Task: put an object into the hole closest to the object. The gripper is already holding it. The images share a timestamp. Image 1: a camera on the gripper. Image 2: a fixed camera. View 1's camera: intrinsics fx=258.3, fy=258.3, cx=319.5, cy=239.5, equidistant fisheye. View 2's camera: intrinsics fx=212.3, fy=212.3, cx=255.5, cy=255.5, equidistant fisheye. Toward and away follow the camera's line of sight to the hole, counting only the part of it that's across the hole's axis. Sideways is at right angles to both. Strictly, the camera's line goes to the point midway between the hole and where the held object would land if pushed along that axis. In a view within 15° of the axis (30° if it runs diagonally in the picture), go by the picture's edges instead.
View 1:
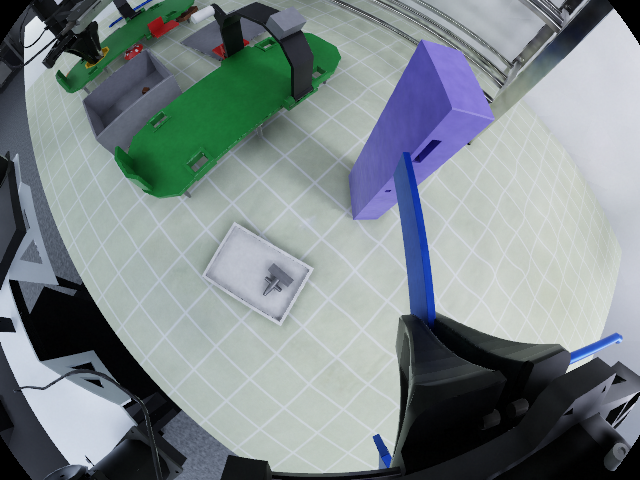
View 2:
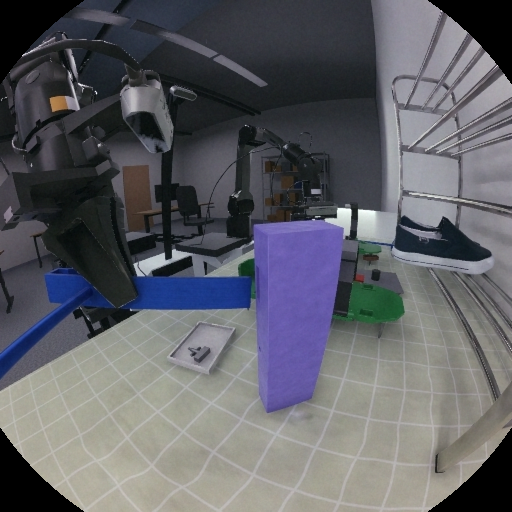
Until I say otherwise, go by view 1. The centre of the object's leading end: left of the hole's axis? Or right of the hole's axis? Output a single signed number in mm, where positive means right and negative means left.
-15.7
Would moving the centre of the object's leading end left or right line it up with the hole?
Right
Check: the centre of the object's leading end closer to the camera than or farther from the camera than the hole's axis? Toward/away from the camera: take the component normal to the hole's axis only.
Farther
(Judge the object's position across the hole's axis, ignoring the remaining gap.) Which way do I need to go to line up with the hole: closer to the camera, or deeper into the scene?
Closer to the camera.
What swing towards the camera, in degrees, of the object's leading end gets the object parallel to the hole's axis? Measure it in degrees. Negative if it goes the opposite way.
7
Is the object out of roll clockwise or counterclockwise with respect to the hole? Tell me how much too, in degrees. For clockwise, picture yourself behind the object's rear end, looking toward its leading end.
8° counterclockwise
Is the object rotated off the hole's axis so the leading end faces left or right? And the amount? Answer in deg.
1° left
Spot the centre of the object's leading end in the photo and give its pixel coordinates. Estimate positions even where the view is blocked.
(400, 164)
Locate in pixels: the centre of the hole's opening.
(425, 152)
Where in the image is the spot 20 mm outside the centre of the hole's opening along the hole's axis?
(433, 184)
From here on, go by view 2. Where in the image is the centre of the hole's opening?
(258, 284)
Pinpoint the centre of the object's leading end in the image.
(250, 292)
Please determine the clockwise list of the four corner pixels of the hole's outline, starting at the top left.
(256, 264), (259, 268), (259, 303), (257, 298)
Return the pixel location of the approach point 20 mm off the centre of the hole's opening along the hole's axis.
(228, 289)
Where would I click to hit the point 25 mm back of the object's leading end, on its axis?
(216, 293)
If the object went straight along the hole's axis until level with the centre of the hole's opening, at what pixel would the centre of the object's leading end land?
(253, 291)
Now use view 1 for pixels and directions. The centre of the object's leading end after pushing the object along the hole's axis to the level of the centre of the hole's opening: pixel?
(400, 160)
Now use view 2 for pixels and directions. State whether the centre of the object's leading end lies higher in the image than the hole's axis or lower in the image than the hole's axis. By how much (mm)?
4.5 mm lower
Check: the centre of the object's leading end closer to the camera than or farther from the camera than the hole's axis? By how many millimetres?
15.6 mm farther
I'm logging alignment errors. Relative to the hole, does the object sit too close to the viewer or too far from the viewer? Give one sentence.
It sits too far from the viewer.
